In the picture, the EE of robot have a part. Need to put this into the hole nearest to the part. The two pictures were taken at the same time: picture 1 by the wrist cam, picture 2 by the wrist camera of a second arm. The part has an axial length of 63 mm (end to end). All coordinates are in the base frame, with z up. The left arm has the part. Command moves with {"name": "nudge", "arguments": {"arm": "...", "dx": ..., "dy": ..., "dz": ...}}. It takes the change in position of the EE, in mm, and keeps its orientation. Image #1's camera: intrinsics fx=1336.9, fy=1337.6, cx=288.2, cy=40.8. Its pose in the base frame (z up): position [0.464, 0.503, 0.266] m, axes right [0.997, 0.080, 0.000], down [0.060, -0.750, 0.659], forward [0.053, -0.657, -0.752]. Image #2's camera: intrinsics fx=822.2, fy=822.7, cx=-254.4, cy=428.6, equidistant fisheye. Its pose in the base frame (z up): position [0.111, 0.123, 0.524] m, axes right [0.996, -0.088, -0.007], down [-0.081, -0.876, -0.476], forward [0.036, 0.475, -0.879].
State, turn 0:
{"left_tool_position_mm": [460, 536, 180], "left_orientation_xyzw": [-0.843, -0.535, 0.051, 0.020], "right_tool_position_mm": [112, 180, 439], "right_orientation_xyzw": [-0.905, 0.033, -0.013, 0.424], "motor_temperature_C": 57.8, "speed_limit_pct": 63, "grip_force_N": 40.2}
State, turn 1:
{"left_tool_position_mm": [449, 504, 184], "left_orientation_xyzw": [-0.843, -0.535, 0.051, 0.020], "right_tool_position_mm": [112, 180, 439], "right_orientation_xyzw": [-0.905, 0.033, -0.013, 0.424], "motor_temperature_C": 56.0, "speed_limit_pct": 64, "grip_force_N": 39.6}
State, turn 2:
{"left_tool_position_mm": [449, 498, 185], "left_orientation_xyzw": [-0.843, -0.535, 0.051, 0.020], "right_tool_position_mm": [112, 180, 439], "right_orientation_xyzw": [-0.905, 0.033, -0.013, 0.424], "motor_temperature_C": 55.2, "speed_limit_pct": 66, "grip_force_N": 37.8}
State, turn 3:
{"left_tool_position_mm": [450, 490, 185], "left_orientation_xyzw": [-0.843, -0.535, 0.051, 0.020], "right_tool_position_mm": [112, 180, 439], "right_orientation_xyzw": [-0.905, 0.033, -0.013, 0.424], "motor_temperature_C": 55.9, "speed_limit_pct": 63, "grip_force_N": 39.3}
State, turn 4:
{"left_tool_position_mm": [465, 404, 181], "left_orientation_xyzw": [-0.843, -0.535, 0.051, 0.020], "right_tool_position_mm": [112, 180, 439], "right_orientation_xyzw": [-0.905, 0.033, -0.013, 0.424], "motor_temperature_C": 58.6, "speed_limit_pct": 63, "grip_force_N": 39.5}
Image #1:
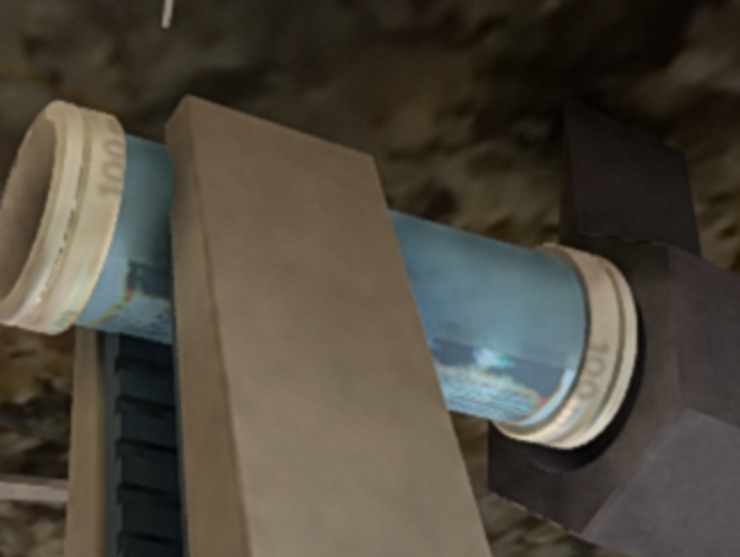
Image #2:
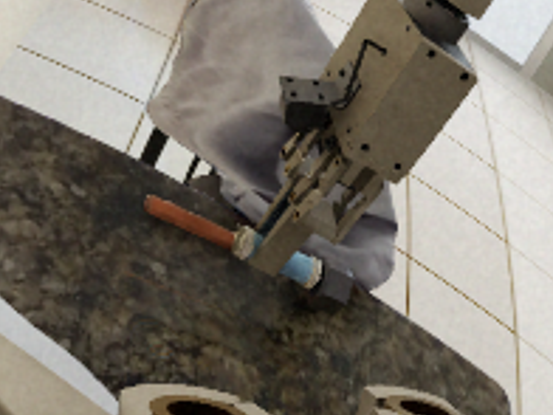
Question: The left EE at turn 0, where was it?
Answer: [460, 536, 180]
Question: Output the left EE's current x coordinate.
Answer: 465
